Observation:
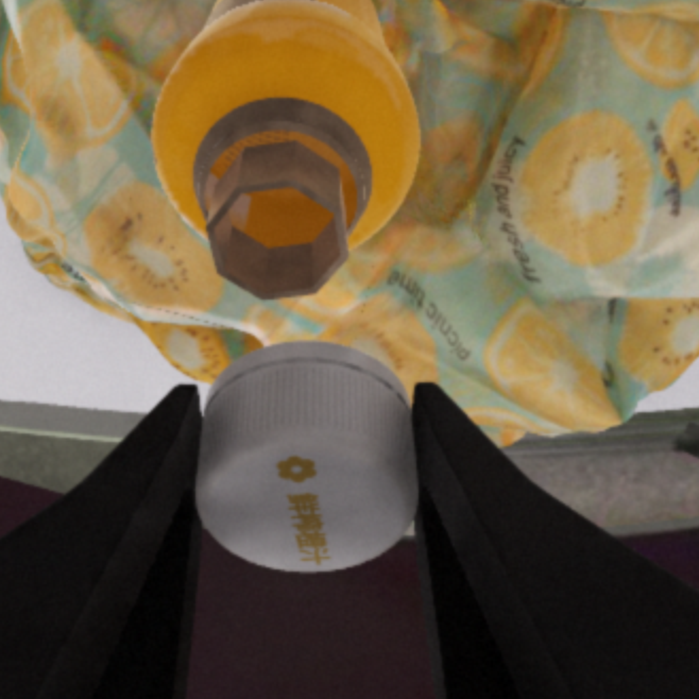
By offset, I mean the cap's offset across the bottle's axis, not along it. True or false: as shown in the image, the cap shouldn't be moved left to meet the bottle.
False
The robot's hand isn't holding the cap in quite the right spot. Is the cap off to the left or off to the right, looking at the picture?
It's off to the right.
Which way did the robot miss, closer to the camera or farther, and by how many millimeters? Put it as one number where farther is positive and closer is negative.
+11.3 mm
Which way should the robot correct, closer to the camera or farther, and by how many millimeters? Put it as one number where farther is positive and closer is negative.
-11.3 mm
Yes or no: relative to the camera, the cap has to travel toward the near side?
Yes
